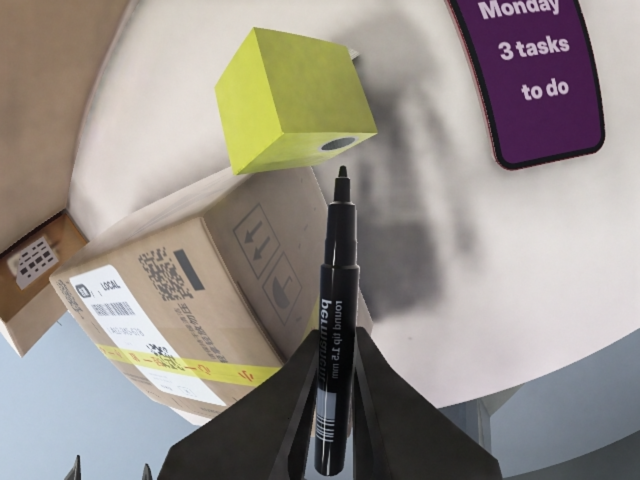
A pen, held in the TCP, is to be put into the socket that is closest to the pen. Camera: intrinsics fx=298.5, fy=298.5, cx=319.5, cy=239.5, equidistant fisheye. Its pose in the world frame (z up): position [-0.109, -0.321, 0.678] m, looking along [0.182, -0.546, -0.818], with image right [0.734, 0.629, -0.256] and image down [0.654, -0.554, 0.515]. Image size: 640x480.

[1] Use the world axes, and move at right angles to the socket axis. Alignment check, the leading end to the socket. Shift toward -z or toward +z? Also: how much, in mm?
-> 3.4 mm +z

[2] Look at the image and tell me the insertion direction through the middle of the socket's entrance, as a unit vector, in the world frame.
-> [-0.83, 0.38, -0.40]

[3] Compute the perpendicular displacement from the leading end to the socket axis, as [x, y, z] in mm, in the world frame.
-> [-0.7, 2.0, 3.4]

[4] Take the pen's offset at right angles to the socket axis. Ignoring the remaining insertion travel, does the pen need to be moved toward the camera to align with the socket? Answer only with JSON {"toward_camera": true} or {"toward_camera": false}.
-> {"toward_camera": true}

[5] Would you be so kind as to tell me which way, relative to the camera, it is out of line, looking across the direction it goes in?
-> Away from the camera

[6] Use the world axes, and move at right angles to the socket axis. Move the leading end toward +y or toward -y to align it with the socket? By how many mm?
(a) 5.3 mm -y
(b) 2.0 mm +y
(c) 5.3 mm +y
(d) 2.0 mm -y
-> b

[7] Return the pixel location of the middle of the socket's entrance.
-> (338, 144)

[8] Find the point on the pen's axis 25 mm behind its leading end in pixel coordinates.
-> (341, 233)

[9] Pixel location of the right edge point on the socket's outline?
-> (355, 139)

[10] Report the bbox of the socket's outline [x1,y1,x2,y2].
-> [321, 137, 355, 150]

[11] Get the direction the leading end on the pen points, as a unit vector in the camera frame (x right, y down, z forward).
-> [0.03, -1.00, -0.05]

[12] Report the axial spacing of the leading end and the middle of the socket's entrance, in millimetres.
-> 6.7

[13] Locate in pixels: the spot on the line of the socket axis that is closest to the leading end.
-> (343, 161)

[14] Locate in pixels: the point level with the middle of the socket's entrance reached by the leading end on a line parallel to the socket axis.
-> (338, 147)
